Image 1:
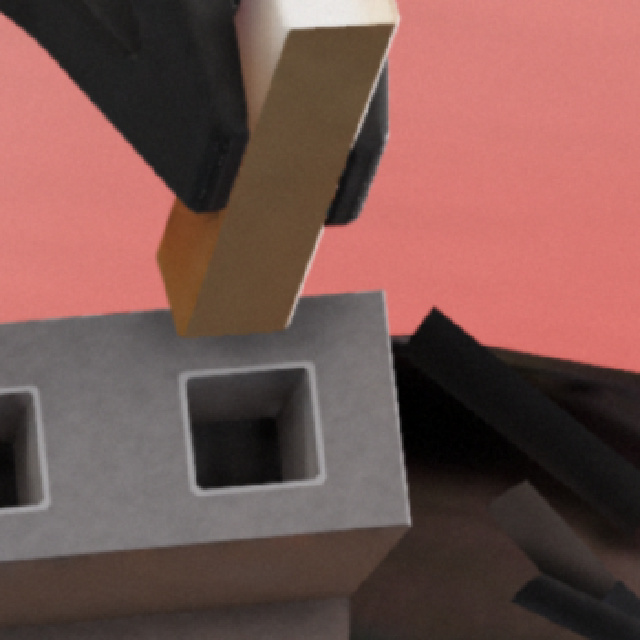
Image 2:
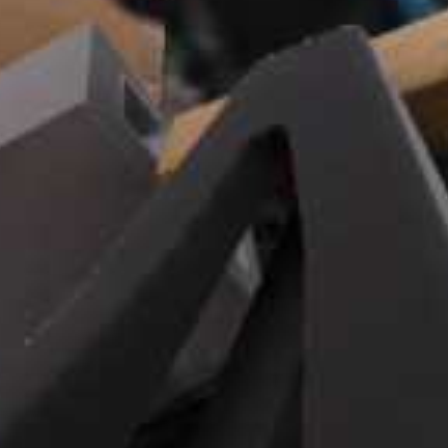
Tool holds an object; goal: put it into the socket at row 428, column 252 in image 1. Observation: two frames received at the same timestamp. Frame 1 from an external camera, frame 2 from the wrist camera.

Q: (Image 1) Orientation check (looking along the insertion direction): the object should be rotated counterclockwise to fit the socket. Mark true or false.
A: False

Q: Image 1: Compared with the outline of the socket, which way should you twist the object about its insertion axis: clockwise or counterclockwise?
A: Twist it clockwise.

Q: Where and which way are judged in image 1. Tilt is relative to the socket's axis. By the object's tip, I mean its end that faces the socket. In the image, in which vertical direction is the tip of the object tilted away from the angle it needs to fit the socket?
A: Down

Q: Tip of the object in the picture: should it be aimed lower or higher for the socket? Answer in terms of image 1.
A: higher

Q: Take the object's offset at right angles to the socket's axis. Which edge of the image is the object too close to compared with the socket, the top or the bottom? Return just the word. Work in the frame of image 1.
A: top

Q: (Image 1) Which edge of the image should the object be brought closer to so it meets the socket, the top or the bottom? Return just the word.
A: bottom

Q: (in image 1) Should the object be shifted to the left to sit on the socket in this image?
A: No

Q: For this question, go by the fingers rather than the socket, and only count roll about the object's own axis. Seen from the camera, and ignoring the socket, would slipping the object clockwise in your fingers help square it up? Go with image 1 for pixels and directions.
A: No

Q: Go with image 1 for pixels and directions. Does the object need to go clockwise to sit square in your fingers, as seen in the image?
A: No

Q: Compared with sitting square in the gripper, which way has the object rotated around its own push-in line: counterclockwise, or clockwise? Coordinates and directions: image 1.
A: It has rotated clockwise, by 2 degrees.

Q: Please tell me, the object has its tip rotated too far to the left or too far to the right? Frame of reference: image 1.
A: Too far to the left.

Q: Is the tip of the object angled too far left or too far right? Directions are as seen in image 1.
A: Too far left
